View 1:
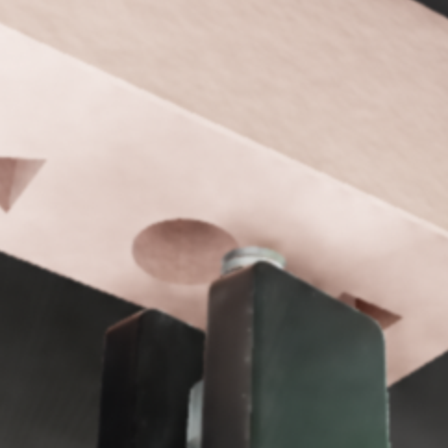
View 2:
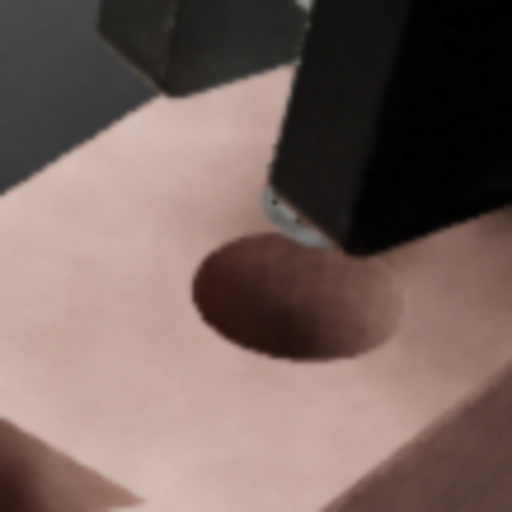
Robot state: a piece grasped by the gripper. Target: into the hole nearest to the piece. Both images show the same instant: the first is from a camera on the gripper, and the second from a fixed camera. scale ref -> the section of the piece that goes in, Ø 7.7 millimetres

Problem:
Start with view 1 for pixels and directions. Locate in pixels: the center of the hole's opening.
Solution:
(185, 253)
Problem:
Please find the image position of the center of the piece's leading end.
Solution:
(253, 263)
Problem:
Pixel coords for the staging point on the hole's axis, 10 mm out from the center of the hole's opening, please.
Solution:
(180, 322)
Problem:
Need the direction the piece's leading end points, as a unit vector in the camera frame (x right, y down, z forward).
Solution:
[0.11, -0.90, 0.43]
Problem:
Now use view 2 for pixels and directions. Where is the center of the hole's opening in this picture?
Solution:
(300, 294)
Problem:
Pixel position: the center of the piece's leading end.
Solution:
(321, 210)
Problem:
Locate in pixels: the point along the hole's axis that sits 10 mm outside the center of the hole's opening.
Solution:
(315, 160)
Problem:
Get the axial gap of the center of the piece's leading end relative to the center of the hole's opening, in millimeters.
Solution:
1 mm
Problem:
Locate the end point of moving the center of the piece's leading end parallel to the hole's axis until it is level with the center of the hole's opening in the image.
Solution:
(320, 219)
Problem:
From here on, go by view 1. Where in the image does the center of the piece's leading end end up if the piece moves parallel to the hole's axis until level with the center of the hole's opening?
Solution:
(253, 258)
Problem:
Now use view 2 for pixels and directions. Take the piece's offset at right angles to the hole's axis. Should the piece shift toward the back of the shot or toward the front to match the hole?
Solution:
Toward the front
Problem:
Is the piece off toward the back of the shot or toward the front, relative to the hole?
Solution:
Toward the back
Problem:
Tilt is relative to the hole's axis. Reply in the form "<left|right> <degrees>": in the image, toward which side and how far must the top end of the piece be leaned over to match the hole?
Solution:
left 7
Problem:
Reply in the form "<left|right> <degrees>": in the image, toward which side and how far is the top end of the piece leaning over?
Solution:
right 7
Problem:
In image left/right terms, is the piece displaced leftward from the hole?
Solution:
No
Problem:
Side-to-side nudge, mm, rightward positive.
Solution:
-1 mm
